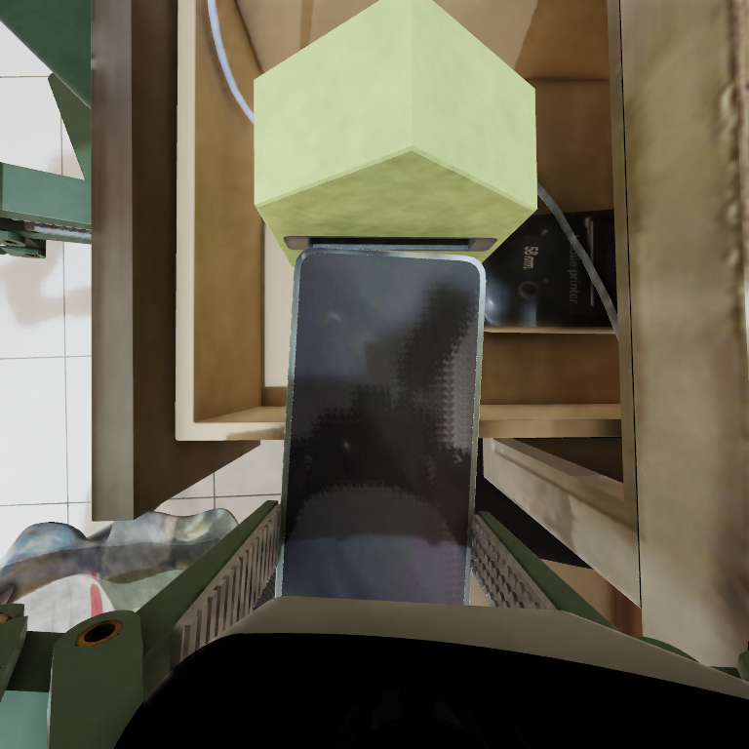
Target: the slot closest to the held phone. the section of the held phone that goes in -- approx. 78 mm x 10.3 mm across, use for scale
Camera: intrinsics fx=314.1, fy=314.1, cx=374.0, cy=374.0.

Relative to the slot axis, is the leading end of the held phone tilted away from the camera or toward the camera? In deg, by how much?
0°
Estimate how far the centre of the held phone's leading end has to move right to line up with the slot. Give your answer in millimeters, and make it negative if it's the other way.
-0.4
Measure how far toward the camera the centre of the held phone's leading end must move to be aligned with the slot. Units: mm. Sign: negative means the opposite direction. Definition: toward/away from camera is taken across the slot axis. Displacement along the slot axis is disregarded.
-19.9
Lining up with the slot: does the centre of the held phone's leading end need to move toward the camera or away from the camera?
away
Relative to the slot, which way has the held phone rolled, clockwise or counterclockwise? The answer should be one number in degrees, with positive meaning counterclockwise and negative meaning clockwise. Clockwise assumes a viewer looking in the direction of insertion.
1
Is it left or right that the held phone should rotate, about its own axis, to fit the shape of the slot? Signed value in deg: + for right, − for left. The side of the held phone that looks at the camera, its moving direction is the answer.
1
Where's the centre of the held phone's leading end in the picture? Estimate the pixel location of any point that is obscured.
[391, 253]
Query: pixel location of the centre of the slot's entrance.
[390, 244]
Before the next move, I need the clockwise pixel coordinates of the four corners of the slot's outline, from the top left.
[304, 237], [477, 239], [468, 250], [308, 248]
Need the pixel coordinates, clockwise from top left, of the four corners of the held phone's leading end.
[305, 243], [478, 254], [470, 263], [310, 253]
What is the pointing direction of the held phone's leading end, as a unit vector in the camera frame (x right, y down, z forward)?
[0.05, -1.00, 0.01]
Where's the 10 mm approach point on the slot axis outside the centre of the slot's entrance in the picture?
[391, 264]
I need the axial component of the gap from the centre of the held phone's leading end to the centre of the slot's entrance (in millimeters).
12.8 mm
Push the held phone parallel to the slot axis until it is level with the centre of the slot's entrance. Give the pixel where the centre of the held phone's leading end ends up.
[391, 223]
